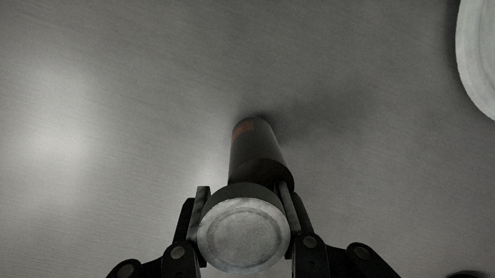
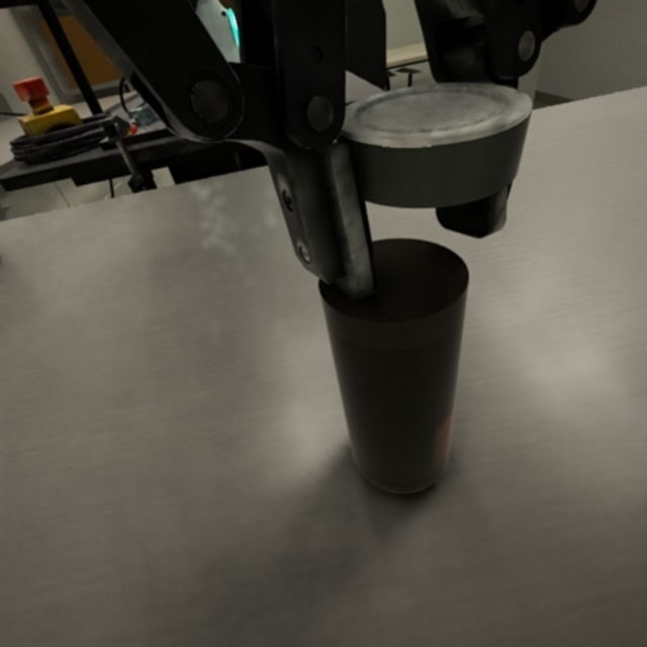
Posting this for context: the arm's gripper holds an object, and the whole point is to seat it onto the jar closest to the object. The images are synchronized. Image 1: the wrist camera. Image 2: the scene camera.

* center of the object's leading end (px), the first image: (243, 219)
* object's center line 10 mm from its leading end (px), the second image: (426, 122)
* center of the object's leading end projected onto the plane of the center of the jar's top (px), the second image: (422, 259)
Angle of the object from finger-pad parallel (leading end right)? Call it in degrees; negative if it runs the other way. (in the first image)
1
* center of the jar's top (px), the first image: (261, 188)
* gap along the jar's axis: 25 mm
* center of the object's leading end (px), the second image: (424, 168)
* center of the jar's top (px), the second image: (390, 274)
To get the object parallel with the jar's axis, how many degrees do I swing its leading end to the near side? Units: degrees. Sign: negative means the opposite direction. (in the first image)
3
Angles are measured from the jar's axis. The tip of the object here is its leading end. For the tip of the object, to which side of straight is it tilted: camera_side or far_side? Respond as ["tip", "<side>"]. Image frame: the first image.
["tip", "far_side"]
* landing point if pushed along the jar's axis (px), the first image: (242, 189)
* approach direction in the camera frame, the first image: [-0.04, -0.37, 0.93]
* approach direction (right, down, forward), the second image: [0.16, 0.75, 0.64]
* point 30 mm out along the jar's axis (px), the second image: (384, 161)
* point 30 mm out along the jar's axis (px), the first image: (267, 225)
